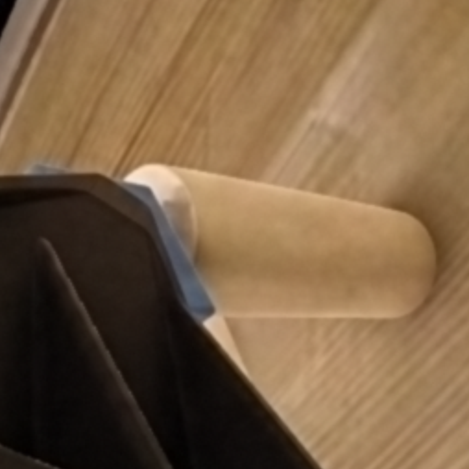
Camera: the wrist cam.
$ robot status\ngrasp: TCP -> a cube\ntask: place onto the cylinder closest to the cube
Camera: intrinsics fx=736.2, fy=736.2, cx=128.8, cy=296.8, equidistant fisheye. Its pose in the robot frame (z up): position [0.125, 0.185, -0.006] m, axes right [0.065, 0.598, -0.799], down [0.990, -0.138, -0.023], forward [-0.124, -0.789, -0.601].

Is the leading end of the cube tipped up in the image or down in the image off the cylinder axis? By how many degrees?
1° down
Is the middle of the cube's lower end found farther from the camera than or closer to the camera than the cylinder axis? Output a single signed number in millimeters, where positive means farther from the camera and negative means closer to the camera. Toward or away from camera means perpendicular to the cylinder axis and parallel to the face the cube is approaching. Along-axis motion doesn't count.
-5.6
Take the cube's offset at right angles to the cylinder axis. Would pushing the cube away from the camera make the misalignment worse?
No
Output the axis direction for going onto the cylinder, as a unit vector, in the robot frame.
[0.00, 0.00, -1.00]
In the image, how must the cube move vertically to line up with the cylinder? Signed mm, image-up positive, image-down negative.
+10.0 mm
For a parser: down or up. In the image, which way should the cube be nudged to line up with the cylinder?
up
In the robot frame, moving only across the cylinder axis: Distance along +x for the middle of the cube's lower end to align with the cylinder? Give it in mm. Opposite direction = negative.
-10.9
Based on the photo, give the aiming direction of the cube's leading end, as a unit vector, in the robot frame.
[-0.05, -0.26, -0.96]
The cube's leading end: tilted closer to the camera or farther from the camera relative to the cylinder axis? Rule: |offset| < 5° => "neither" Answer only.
Farther
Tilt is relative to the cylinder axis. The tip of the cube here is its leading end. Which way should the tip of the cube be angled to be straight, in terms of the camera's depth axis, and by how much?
Toward the camera, 15°
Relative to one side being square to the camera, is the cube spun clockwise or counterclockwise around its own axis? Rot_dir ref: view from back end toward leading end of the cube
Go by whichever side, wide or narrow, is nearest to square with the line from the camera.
Counterclockwise
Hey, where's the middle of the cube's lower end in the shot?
(125, 291)
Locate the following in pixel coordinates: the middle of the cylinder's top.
(143, 239)
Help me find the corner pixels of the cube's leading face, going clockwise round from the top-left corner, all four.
(47, 273), (150, 183), (219, 312), (102, 394)
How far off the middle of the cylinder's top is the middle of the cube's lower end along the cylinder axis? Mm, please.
7.6 mm
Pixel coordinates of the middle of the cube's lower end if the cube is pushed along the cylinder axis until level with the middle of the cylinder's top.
(157, 292)
